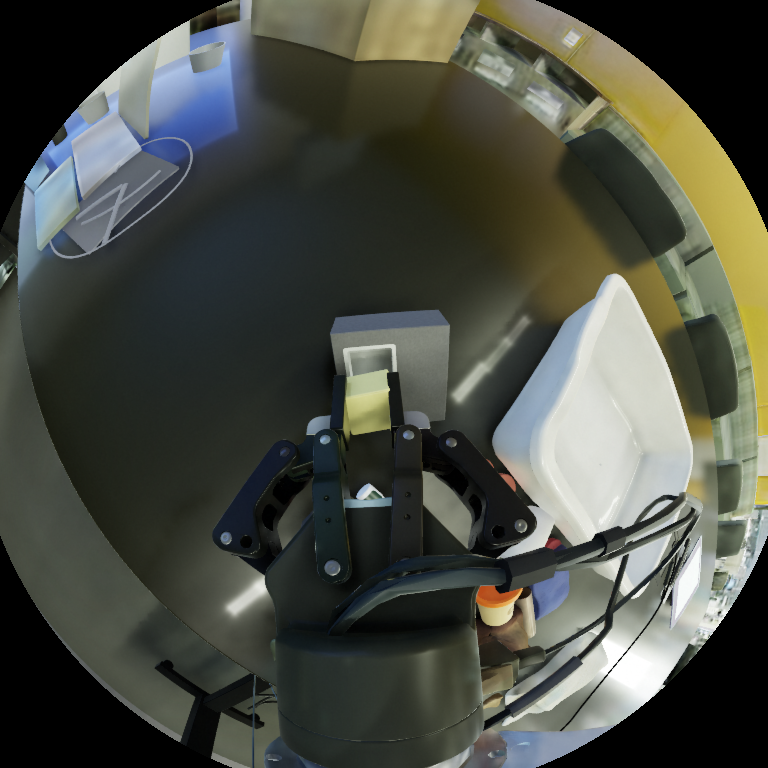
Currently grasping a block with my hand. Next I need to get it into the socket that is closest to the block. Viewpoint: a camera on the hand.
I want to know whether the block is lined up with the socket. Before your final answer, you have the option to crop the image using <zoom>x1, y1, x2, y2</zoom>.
<zoom>310, 320, 440, 450</zoom>
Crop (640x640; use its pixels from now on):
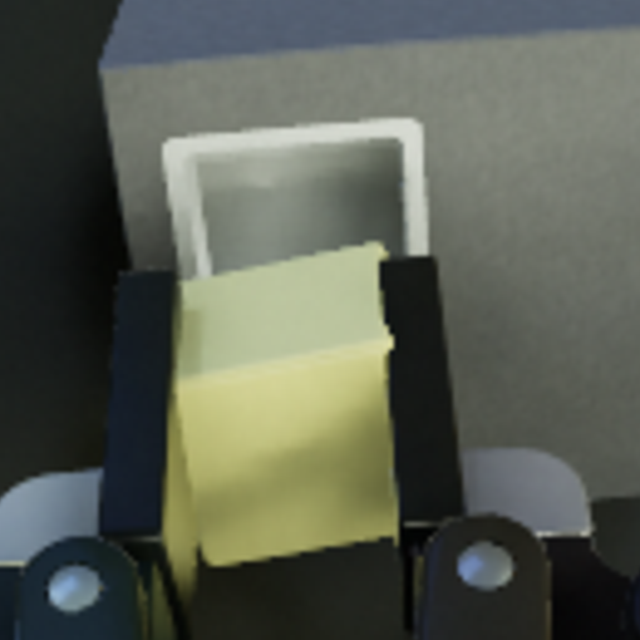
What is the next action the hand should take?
Turn the block 8 degrees clockwise, as seen from its rear end. Move the block 1 mm to the right and 5 mm toward the viewer. Then slide it straight in.
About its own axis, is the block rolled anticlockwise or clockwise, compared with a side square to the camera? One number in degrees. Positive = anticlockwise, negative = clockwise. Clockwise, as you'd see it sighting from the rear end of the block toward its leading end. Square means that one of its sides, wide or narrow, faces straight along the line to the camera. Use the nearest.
14
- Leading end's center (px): [294, 352]
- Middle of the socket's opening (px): [301, 240]
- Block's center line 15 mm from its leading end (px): [294, 426]
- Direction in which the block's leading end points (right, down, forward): [-0.04, -0.54, 0.84]
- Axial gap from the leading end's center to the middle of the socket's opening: 20 mm
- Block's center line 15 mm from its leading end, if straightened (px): [295, 423]
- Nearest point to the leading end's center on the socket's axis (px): [302, 316]
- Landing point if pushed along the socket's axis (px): [294, 274]
